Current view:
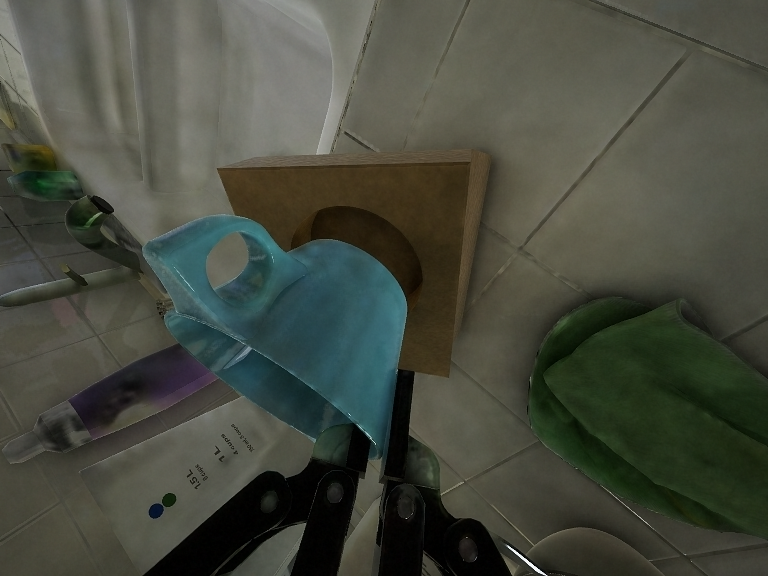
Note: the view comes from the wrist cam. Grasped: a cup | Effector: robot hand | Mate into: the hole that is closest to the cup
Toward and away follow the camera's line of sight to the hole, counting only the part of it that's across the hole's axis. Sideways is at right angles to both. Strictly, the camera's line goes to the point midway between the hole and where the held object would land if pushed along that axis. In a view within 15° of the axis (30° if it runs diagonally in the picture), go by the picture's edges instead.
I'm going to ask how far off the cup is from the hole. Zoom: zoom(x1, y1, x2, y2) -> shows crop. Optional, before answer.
zoom(190, 30, 540, 380)
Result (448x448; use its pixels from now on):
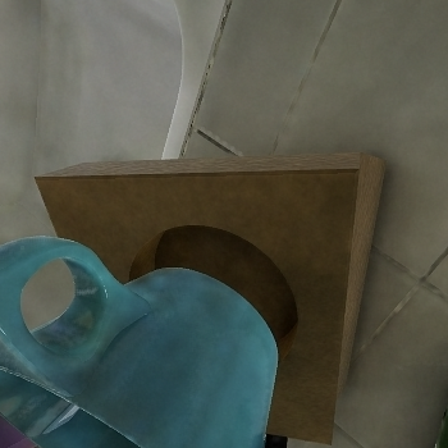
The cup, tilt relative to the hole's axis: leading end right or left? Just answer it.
Right
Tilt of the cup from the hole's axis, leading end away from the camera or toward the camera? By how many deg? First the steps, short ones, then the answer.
Leading end at (206, 332)
50 mm back along its center line: (132, 431)
If it were straight, that would be at (149, 423)
The difference has a component of 19.9 px away from the camera
At about 1.67 px/mm, that's 19.9 / 1.67 = 11.9 mm
Its rear end leans asin(11.9 / 50) = 14° that way, so its leading end points toward the camera
Answer: 14° toward
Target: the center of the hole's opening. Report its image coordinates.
(209, 313)
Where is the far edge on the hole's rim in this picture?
(177, 364)
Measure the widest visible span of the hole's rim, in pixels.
181
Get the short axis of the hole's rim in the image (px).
141
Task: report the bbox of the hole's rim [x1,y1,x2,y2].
[128, 225, 297, 380]
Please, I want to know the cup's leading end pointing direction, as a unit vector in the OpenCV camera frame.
[0.42, -0.66, 0.62]
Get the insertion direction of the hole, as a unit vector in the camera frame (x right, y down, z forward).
[0.26, -0.56, 0.78]
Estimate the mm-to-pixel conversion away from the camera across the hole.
1.7
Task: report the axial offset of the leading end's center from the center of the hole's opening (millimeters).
12.2
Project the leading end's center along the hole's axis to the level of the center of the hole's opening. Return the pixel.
(215, 317)
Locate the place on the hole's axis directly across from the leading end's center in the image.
(199, 328)
